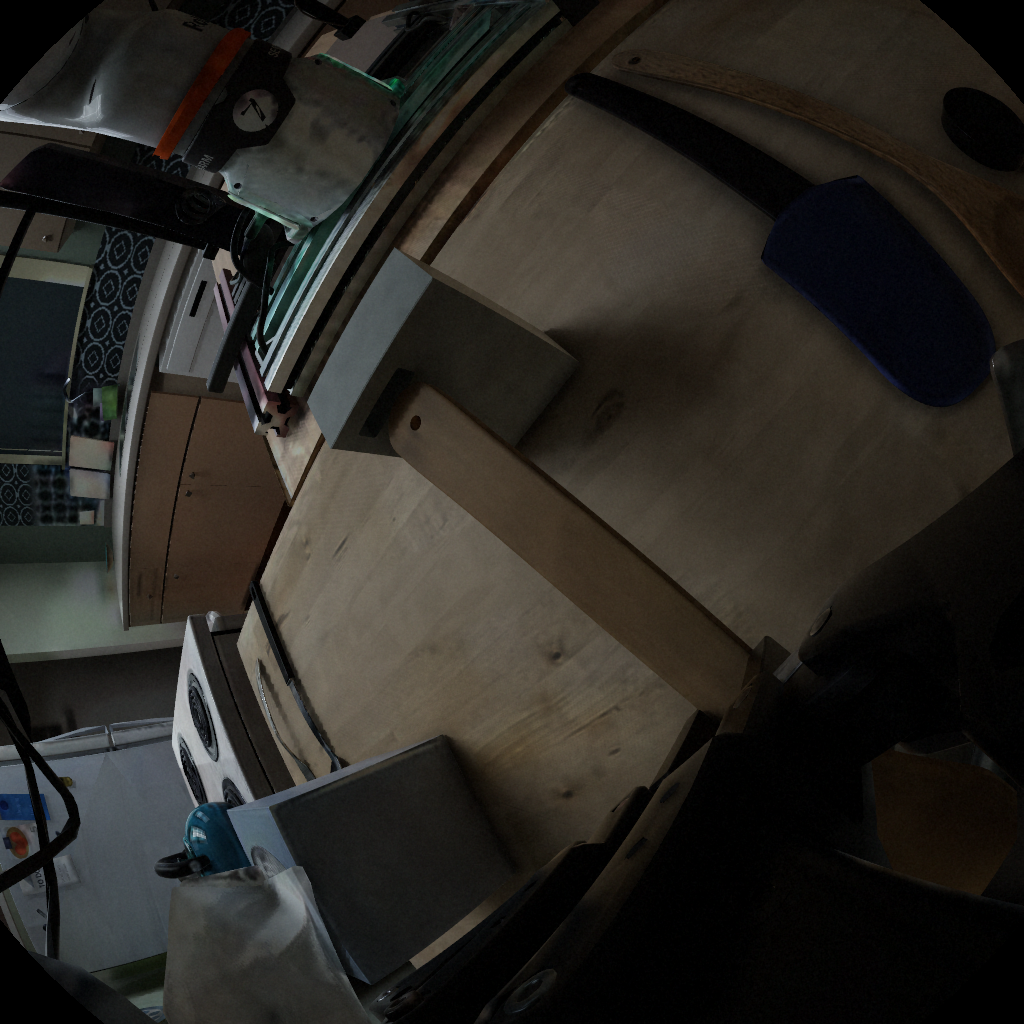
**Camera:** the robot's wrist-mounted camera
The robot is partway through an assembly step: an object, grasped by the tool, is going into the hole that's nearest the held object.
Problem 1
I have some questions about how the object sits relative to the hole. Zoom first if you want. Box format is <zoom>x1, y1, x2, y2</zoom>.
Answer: <zoom>170, 300, 550, 680</zoom>
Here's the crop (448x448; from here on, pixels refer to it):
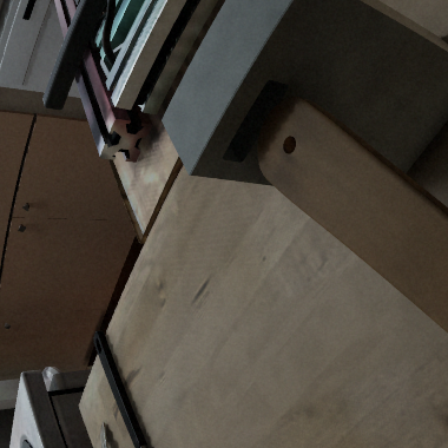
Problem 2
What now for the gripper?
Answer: Tilt the object's back end 10° to the left and 3° away from the viewer, pivoting on its leading end. Move the object 4 mm to the left and 4 mm toward the viewer. Then guide it straight in.
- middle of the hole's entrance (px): [254, 122]
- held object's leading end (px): [269, 124]
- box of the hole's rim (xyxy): [220, 78, 290, 162]
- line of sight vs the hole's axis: 45°
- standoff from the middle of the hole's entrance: 1 mm
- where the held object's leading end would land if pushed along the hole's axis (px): [268, 122]
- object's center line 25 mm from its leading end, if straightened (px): [304, 172]
